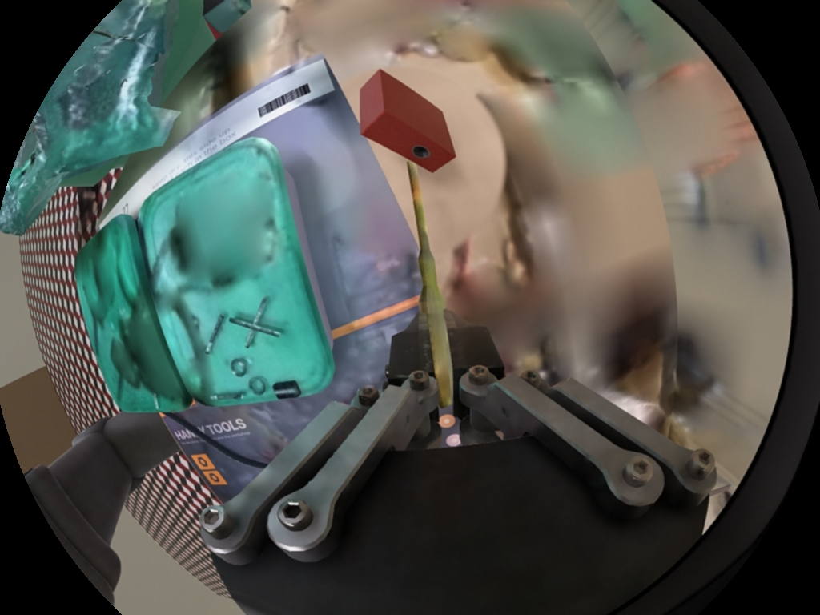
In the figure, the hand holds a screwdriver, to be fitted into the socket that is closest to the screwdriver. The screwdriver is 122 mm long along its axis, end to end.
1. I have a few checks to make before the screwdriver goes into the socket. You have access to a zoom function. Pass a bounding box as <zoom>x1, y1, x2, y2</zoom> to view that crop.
<zoom>340, 90, 450, 200</zoom>
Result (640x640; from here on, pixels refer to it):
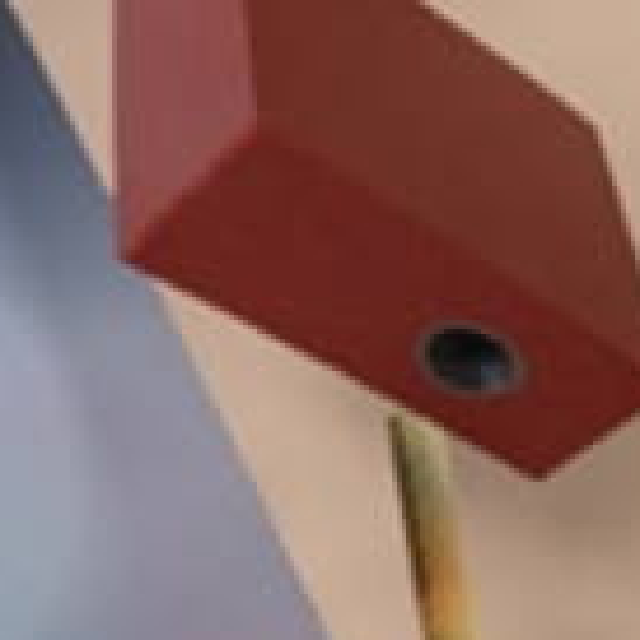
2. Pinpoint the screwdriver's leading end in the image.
(414, 424)
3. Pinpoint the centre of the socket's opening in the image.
(469, 361)
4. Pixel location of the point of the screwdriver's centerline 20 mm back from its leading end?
(445, 627)
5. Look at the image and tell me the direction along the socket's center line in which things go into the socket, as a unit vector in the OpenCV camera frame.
[-0.11, -0.96, 0.26]
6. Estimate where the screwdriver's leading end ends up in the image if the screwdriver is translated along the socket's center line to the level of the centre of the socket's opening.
(399, 337)
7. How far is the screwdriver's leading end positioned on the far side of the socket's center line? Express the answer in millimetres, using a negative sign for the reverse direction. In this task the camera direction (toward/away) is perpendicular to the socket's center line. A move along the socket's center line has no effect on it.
-4.7
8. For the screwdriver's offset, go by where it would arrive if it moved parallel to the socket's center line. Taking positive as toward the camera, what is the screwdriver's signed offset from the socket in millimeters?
+4.7 mm
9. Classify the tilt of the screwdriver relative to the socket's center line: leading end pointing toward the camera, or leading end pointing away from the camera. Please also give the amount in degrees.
Toward, 15°
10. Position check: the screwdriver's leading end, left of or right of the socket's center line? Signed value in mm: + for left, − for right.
5.9
